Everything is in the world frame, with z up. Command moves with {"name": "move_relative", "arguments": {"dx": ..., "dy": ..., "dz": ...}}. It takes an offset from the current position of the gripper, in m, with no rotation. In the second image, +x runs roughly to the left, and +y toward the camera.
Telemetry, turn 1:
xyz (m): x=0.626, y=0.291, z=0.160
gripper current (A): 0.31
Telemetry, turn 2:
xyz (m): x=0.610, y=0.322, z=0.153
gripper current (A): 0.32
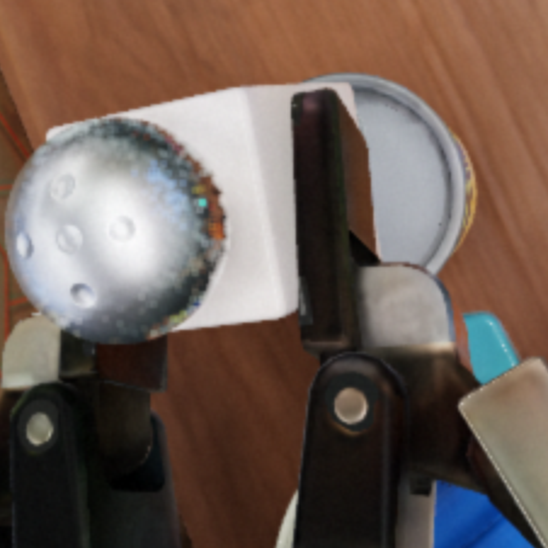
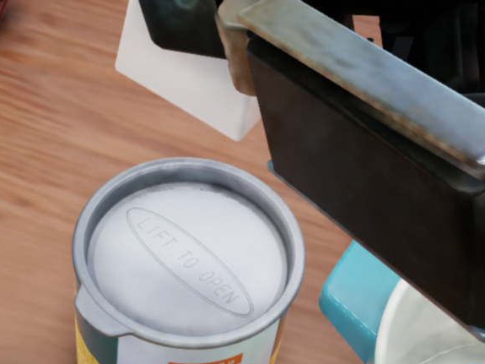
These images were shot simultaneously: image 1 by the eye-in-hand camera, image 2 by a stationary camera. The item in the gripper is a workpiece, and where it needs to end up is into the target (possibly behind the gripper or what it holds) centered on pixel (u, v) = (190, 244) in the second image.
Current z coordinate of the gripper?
0.153

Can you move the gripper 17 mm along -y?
{"name": "move_relative", "arguments": {"dx": 0.000, "dy": -0.017, "dz": 0.000}}

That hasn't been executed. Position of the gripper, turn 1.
x=0.626, y=0.291, z=0.160

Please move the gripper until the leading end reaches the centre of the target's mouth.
{"name": "move_relative", "arguments": {"dx": 0.001, "dy": 0.004, "dz": -0.066}}
